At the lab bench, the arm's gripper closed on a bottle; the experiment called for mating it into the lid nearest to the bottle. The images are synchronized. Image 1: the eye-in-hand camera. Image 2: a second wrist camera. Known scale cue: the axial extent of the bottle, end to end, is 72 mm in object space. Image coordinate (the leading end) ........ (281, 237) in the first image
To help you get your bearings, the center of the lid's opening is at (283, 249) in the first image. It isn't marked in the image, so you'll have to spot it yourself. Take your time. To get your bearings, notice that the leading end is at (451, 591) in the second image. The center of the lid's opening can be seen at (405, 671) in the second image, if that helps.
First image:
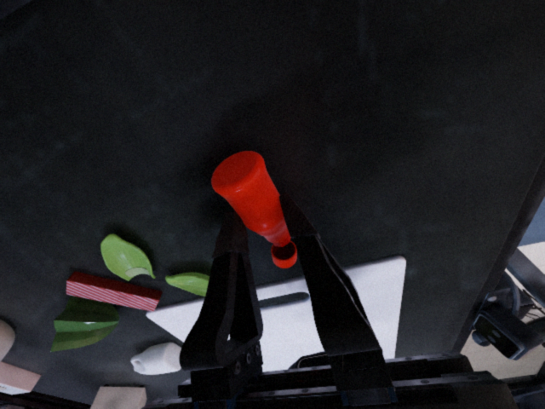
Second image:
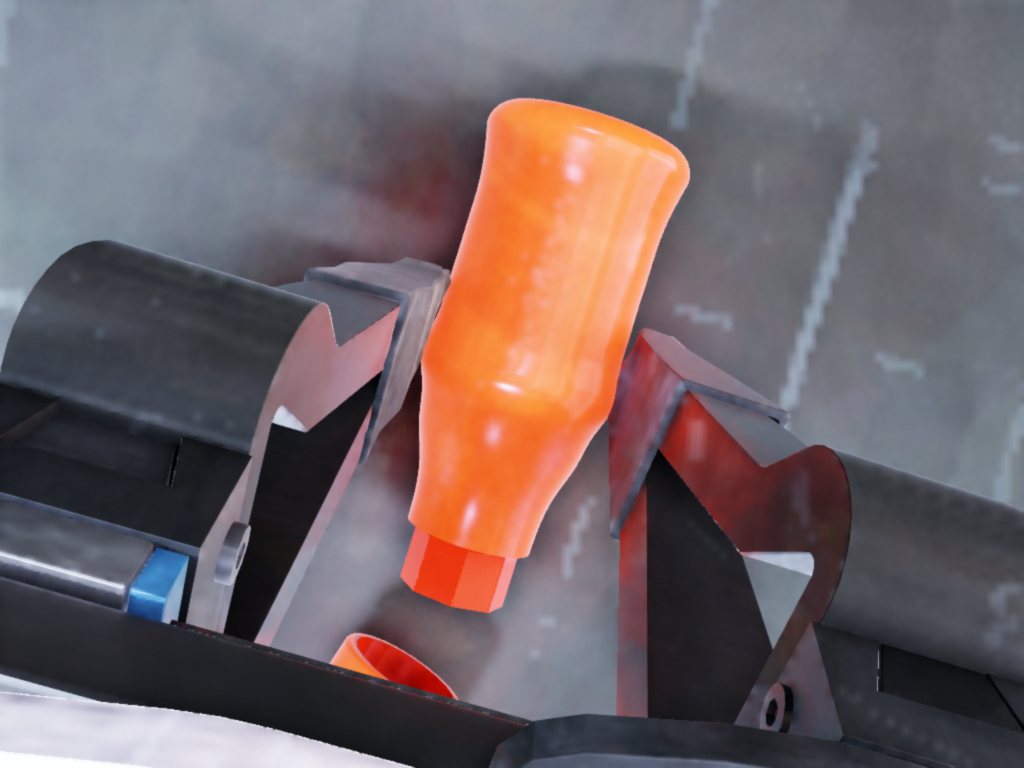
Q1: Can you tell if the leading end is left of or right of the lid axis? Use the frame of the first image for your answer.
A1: Left
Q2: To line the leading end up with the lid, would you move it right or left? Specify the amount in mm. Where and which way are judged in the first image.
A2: 0.6 mm right
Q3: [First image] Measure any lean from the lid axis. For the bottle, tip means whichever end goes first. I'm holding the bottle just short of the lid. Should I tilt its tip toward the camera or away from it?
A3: Toward the camera.
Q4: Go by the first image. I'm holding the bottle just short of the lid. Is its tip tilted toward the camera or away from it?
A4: Away from the camera.
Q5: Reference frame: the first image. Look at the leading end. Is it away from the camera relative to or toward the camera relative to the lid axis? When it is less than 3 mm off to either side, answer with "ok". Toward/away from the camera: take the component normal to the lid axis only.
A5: ok
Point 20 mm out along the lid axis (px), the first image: (282, 233)
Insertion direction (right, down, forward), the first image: [0.10, 0.71, 0.70]
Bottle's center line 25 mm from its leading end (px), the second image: (500, 433)
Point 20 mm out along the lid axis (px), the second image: (479, 558)
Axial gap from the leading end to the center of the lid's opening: 13.3 mm
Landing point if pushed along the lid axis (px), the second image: (402, 666)
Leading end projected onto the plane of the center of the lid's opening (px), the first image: (282, 248)
